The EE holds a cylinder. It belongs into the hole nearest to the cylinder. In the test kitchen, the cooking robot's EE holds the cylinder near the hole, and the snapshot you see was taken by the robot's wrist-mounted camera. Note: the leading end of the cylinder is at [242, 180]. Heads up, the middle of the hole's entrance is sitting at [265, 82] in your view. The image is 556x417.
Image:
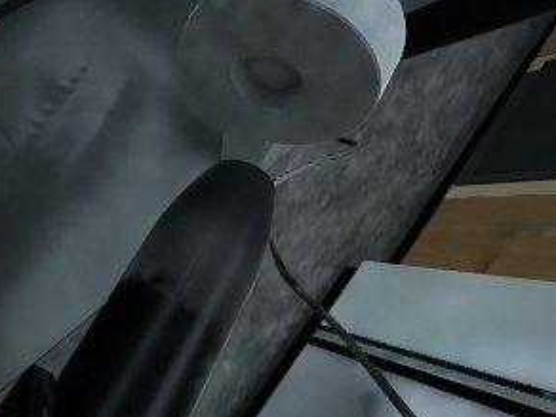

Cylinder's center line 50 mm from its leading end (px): [182, 289]
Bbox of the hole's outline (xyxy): [230, 52, 303, 107]
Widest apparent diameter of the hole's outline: 75 px
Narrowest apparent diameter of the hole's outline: 52 px
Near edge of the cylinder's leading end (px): [254, 161]
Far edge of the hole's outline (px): [254, 103]
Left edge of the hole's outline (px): [231, 67]
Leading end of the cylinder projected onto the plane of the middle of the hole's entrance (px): [301, 75]
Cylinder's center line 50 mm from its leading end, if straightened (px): [178, 294]
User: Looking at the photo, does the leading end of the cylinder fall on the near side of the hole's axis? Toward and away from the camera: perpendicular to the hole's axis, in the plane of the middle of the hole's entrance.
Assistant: Yes
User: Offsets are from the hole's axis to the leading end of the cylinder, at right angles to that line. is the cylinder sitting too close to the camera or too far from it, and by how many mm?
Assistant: too close to the camera, 11 mm
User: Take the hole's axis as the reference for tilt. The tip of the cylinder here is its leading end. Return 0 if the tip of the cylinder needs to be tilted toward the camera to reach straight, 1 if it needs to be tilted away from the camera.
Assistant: 0
